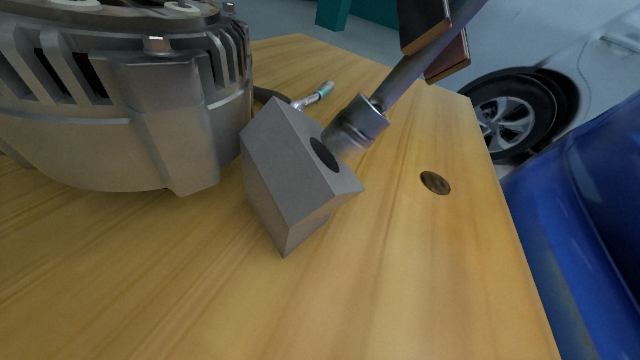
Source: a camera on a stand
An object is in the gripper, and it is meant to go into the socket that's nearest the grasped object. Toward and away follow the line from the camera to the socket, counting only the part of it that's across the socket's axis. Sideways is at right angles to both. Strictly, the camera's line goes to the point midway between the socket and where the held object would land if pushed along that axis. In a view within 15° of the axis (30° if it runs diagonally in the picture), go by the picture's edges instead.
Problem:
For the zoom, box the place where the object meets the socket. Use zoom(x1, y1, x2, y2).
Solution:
zoom(210, 0, 460, 250)
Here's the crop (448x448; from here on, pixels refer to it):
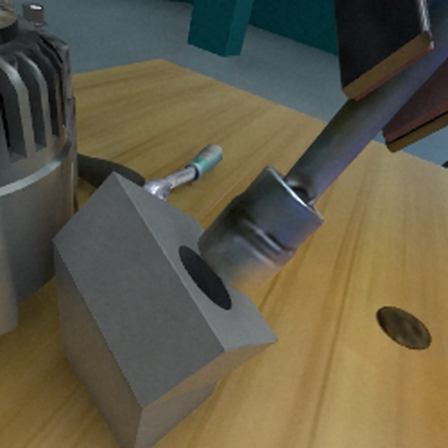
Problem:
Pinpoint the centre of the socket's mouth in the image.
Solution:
(206, 277)
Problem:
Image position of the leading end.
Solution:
(227, 265)
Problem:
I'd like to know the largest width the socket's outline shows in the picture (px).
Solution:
80 px
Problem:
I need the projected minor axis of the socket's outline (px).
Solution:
22 px
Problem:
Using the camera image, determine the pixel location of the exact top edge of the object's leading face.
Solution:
(199, 238)
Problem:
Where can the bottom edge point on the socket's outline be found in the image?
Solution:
(231, 308)
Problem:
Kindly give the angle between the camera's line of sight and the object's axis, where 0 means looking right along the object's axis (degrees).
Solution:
71°
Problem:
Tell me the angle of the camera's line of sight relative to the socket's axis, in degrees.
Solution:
74°
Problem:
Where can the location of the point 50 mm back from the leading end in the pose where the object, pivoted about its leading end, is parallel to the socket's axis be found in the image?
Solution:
(341, 173)
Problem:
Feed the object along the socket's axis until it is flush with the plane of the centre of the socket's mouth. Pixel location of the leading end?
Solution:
(210, 279)
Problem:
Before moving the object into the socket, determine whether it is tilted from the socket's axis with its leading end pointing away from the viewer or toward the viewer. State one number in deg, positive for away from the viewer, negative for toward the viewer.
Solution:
7
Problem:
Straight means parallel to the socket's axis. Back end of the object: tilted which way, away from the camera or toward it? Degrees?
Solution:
Toward the camera, 7°
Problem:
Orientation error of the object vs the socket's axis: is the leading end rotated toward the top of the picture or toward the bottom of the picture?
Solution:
down
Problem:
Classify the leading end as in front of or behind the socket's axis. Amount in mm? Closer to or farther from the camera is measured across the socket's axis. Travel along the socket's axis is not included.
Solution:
Can't tell exactly from this view: probably between 6.0 mm in front and 6.0 mm behind. A closer look or another angle would help.
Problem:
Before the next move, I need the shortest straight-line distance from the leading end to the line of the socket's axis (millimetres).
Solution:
2.6 mm
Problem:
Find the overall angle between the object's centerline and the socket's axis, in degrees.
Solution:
10°
